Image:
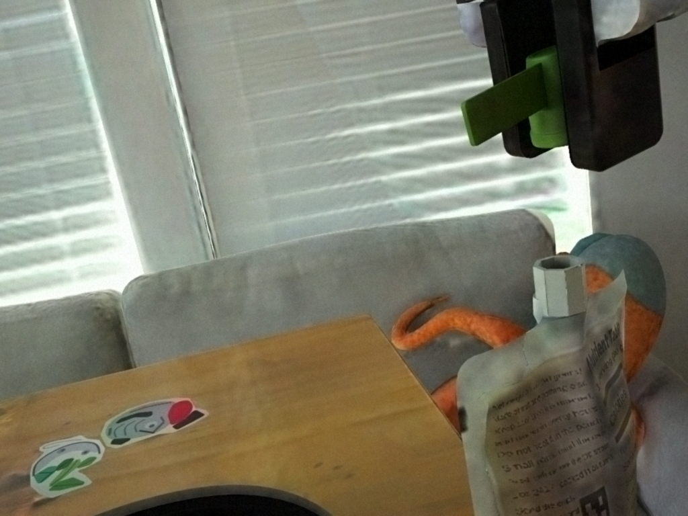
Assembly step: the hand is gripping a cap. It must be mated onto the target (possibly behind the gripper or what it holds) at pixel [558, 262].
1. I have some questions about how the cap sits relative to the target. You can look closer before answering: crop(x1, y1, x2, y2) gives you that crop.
crop(278, 0, 688, 410)
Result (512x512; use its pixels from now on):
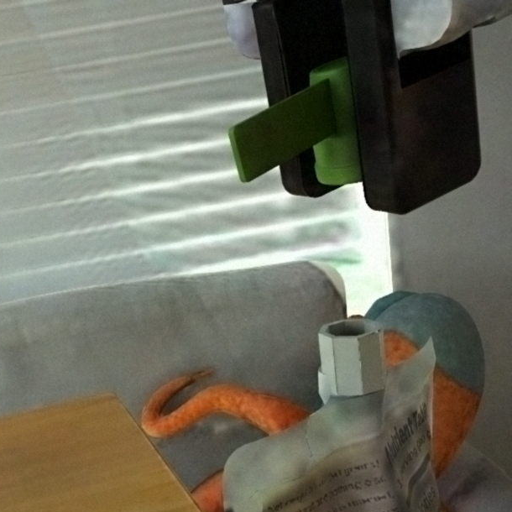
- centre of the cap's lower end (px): (368, 168)
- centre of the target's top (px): (350, 328)
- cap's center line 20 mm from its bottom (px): (345, 60)
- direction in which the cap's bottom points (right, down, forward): [0.32, 0.89, 0.32]
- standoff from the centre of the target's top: 31.5 mm
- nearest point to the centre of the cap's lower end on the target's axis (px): (337, 171)
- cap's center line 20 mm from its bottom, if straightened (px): (359, 56)
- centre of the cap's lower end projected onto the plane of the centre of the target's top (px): (379, 329)

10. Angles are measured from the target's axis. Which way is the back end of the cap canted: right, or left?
It's canted left.

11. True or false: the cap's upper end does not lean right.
true

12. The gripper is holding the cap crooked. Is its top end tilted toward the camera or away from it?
toward

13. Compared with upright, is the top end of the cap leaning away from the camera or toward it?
toward

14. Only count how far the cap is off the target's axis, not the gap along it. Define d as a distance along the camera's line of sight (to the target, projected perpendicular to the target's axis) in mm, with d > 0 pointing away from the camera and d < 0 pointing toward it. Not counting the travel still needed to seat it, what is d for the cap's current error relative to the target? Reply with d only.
-1.9

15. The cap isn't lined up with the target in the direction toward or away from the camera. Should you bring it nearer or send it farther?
Farther
